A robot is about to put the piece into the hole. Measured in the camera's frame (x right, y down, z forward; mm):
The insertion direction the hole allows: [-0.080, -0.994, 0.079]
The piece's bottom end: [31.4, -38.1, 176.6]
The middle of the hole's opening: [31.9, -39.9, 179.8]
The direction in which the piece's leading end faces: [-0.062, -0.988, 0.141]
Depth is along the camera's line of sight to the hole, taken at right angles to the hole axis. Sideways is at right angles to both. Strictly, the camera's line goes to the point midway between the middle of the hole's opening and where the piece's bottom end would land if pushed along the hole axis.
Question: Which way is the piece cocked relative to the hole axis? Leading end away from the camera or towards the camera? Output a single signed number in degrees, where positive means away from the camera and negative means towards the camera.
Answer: 4
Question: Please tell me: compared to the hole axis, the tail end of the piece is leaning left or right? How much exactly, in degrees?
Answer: 0°
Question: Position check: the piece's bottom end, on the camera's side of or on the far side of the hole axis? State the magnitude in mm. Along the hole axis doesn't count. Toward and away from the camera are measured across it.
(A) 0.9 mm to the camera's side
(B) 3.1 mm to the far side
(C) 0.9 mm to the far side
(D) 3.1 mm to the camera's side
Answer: D
